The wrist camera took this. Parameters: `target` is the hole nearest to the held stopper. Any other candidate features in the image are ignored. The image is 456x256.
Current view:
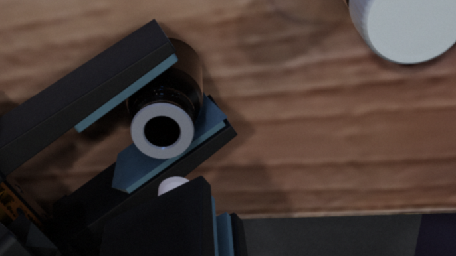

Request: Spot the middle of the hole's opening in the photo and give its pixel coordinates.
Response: (162, 132)
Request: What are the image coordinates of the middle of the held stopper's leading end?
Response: (176, 189)
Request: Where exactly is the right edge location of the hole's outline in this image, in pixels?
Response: (180, 133)
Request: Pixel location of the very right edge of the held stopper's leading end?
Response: (195, 190)
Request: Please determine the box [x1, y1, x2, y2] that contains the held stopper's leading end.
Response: [158, 176, 195, 202]
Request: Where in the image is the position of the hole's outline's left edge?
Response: (143, 132)
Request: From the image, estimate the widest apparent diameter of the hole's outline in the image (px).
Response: 37
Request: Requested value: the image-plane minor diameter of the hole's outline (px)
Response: 31
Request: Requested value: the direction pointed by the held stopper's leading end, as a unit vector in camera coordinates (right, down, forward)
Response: [0.05, -0.62, 0.78]
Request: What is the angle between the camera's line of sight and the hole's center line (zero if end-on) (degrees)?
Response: 30
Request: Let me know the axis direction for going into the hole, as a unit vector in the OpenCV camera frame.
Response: [0.07, -0.49, 0.87]
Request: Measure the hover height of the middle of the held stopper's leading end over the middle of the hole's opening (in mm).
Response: 21.1
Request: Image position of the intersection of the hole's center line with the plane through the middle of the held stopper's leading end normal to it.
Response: (159, 172)
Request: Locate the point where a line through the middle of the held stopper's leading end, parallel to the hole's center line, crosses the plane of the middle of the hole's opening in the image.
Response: (177, 149)
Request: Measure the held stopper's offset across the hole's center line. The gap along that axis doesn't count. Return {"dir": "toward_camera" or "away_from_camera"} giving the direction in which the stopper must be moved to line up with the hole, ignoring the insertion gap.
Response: {"dir": "toward_camera"}
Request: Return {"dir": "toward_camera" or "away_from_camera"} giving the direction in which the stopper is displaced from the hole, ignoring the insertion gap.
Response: {"dir": "away_from_camera"}
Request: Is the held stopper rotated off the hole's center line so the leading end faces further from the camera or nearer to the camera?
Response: Nearer
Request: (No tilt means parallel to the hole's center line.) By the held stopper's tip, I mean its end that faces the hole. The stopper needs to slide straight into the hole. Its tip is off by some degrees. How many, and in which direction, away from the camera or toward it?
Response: 9 degrees, toward the camera.
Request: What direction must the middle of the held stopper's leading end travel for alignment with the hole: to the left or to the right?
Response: Left
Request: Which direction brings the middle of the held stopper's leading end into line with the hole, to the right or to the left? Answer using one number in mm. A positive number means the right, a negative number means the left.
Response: -4.9
